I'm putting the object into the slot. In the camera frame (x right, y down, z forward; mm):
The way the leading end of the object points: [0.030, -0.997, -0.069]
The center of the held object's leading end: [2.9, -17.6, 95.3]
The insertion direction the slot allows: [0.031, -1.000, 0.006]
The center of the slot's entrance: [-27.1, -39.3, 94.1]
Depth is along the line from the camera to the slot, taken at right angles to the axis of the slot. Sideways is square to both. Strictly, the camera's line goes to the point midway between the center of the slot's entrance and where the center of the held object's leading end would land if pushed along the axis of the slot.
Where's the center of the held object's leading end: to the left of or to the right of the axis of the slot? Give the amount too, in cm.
3.1 cm right

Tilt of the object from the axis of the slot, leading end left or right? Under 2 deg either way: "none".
none

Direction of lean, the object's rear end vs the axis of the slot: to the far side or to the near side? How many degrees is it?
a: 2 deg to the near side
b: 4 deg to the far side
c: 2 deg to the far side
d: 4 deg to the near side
b
